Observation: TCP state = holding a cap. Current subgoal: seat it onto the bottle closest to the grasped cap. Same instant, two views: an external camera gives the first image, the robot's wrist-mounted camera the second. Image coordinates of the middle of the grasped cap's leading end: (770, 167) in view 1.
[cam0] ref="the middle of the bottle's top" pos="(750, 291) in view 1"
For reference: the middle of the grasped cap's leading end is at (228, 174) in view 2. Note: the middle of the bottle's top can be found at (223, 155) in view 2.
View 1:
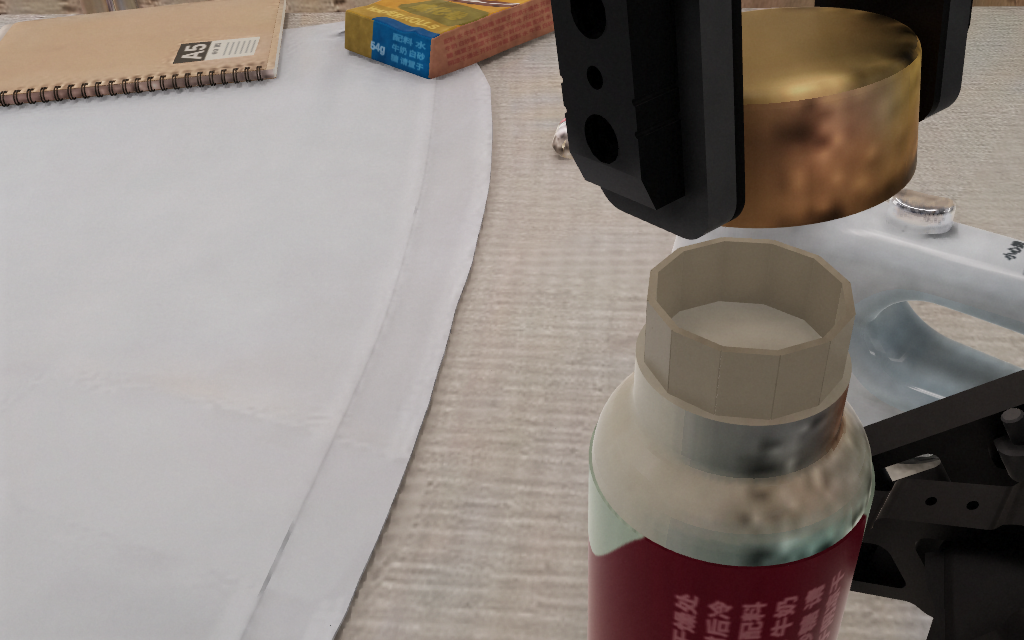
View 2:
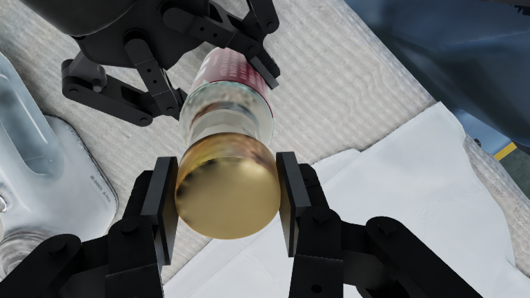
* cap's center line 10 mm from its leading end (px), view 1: (769, 103)
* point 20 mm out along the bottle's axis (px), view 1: (761, 187)
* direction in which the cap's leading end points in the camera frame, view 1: [0.15, 0.85, 0.51]
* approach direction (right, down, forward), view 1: [0.05, 0.80, 0.60]
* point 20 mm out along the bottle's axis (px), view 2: (222, 175)
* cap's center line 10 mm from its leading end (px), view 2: (228, 189)
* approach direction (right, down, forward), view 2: [-0.06, -0.41, 0.91]
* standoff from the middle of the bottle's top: 26.0 mm
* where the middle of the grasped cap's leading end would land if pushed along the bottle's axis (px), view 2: (229, 148)
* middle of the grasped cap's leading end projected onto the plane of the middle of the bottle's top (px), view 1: (753, 307)
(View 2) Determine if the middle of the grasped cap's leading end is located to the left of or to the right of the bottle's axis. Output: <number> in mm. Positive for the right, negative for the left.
2.6
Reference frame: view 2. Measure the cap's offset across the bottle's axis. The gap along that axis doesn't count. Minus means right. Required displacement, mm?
2.6 mm
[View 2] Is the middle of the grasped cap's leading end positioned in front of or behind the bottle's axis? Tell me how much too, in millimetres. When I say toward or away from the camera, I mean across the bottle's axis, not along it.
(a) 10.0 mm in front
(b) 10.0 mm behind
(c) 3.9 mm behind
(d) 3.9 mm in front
d
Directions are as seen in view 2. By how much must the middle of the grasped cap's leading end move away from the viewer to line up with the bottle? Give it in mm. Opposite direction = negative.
3.9
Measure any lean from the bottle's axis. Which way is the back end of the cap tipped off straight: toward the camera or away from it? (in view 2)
The back end is tipped away from the camera.
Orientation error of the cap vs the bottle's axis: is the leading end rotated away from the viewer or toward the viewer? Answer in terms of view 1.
toward
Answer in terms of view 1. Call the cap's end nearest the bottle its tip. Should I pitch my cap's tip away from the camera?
Yes.
